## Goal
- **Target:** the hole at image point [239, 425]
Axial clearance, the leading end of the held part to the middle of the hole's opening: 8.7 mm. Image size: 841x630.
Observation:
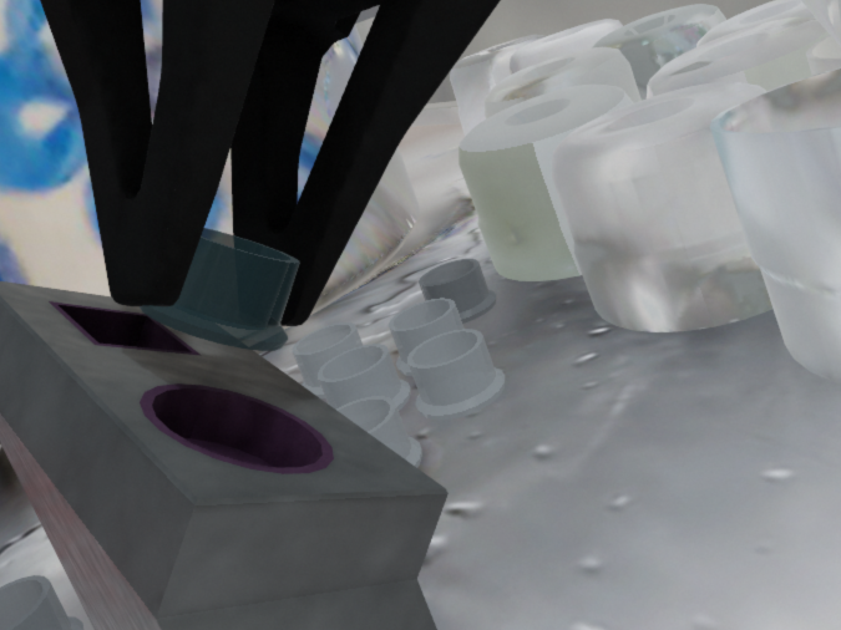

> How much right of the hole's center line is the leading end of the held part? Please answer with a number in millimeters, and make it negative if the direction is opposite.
-8.2

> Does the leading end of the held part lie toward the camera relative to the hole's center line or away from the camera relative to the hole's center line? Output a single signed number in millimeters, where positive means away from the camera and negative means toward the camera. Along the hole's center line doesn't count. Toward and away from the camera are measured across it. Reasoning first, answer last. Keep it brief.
Leading end at [212, 325], hole at [239, 425]
Gap along the axis ≈ 8.7 mm
Pushed straight in, it lands at [193, 379]
Its miss has a component of 30.7 px away from the camera
Scale that way ≈ 2.28 px/mm
Offset = 30.7 / 2.28 = 13.5 mm
Answer: 13.5

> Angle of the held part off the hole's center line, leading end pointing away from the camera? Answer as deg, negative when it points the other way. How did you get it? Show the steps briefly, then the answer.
If it were straight, the held part would be seen about 76° from end-on
It's seen about 79° from end-on
Its tail end leans 79 - 76 = 3° away from the camera, so its leading end points toward the camera
Answer: -3

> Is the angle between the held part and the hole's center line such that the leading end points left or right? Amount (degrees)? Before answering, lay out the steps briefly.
Leading end at [212, 325]
10 mm back along its center line: [232, 262]
If it were straight, that would be at [233, 263]
The difference has a component of 1.4 px left
At about 6.75 px/mm, that's 1.4 / 6.75 = 0.2 mm
Its tail end leans asin(0.2 / 10) = 1° that way, so its leading end points right
Answer: Right, 1°

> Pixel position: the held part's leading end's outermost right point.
[285, 347]

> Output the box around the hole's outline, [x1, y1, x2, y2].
[152, 388, 322, 467]

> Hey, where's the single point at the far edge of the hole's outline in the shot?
[245, 398]

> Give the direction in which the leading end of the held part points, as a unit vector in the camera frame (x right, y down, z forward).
[-0.31, 0.95, 0.01]

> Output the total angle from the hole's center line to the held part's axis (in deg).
3°
